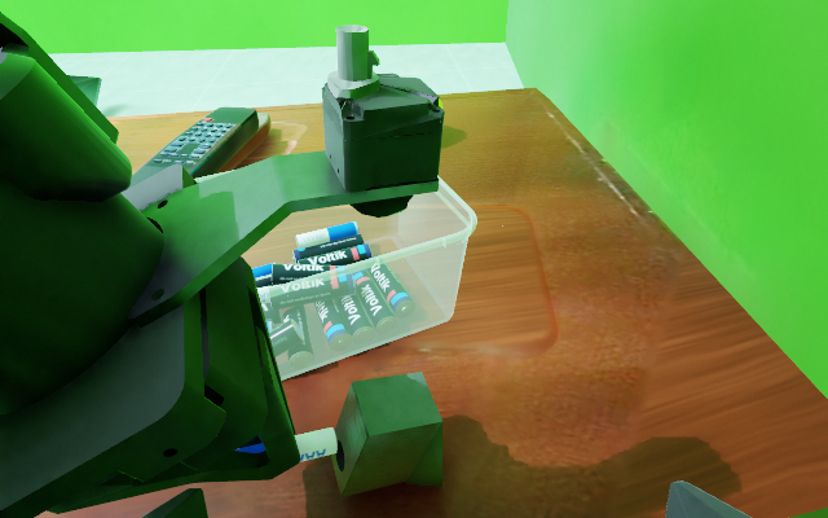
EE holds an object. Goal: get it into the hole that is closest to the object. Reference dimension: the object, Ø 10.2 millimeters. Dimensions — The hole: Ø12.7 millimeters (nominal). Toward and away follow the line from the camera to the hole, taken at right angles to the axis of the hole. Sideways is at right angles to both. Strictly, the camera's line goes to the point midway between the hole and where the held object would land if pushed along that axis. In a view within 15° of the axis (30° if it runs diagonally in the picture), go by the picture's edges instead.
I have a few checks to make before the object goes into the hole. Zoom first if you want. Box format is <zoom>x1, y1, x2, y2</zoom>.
<zoom>270, 380, 400, 510</zoom>
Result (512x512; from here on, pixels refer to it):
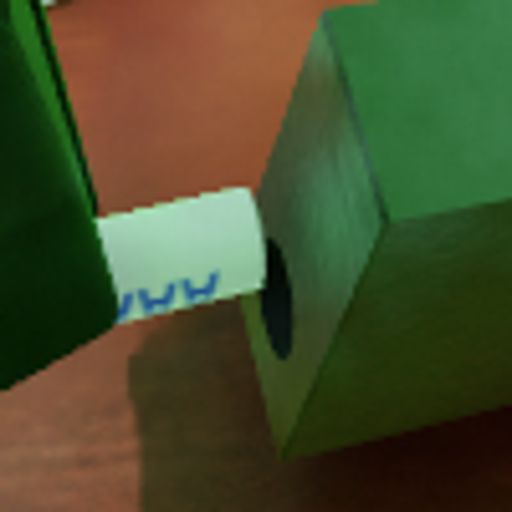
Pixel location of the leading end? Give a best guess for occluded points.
[256, 235]
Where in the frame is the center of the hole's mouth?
[275, 298]
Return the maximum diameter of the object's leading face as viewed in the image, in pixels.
103
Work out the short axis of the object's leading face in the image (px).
18
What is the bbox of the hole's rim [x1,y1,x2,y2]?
[257, 236, 293, 361]
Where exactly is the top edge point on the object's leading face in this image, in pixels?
[247, 185]
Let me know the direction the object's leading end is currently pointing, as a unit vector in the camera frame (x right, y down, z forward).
[0.92, -0.09, 0.38]
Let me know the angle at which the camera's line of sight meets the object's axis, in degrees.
80
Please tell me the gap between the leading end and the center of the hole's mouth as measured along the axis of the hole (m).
0.0030
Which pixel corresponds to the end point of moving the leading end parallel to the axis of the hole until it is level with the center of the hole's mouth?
[283, 230]
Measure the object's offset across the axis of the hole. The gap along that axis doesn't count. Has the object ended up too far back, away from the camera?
No
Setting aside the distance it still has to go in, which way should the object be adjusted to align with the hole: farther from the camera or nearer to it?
Farther
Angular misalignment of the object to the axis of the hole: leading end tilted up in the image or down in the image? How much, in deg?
2 degrees up
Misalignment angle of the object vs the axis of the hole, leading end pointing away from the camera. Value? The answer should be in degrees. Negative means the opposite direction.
-5
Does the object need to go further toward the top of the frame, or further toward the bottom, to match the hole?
Further toward the bottom
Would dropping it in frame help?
Yes
